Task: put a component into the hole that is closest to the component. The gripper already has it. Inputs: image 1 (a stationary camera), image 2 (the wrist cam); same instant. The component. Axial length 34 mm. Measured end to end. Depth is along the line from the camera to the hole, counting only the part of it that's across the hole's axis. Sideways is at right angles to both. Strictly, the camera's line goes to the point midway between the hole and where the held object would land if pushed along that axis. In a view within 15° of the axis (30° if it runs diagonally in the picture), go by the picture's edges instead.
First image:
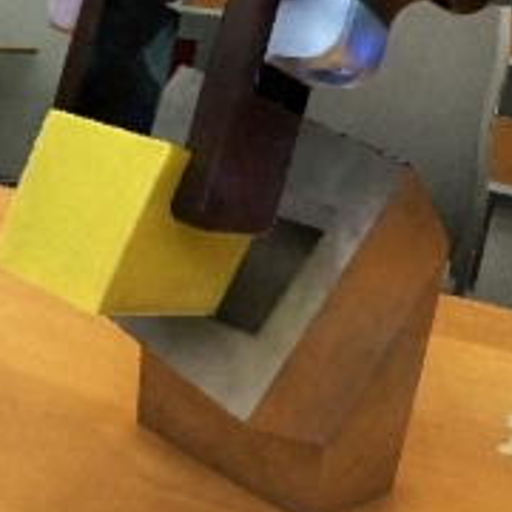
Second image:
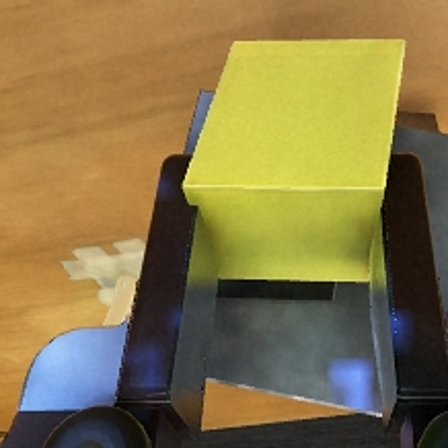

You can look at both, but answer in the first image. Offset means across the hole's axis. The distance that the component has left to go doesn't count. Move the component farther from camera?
No

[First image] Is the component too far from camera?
Yes

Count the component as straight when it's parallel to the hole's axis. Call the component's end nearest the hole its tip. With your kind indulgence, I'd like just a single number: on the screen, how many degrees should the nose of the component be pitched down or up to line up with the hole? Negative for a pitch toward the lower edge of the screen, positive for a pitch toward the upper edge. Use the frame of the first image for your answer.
-15°
